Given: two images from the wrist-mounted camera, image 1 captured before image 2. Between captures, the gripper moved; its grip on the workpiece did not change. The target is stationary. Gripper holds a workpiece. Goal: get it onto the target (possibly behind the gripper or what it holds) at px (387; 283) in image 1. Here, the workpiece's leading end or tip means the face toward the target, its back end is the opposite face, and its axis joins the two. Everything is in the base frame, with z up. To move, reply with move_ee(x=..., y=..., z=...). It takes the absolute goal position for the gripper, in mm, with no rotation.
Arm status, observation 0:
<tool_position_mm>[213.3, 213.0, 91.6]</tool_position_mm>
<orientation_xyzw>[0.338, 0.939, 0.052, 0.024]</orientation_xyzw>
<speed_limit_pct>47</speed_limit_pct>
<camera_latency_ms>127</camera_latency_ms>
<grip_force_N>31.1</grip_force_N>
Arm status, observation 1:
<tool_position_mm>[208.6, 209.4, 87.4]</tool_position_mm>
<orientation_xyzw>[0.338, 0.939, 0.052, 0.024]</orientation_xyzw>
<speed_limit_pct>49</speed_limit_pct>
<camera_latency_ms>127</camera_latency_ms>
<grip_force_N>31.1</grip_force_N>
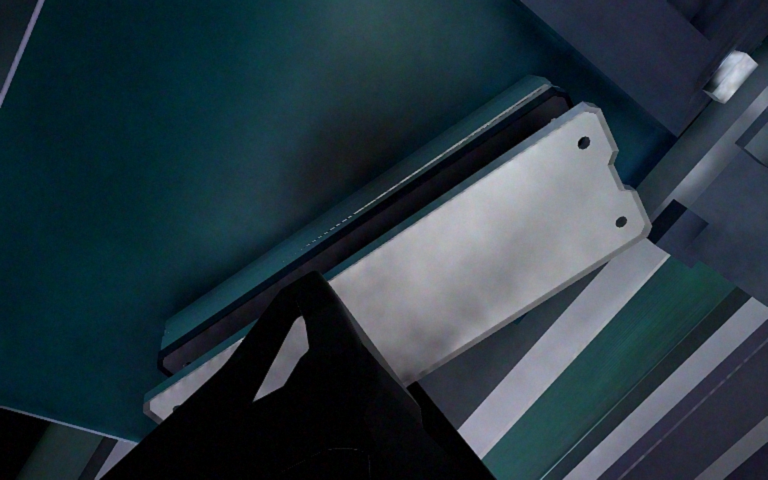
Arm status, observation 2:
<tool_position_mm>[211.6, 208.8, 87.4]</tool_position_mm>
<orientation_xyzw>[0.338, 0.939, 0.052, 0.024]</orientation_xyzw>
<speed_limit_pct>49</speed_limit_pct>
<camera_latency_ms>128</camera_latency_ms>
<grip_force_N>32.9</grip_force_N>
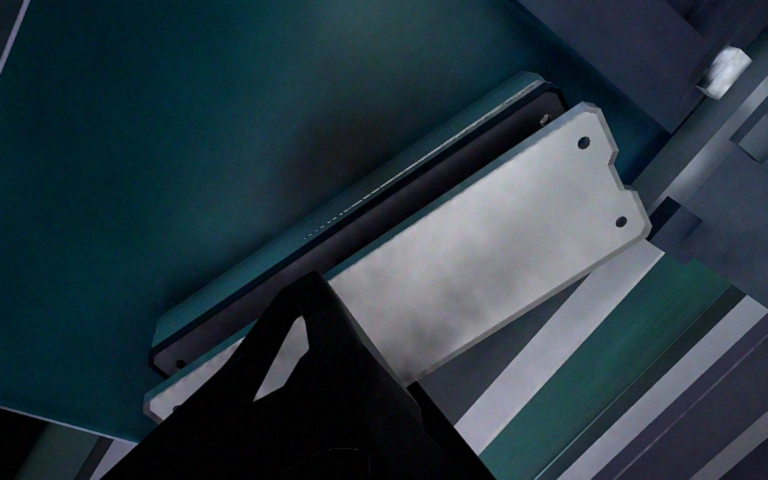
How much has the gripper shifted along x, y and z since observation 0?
[-1.7, -4.2, -4.2]
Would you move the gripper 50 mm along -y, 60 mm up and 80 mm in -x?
move_ee(x=131.6, y=158.8, z=147.4)
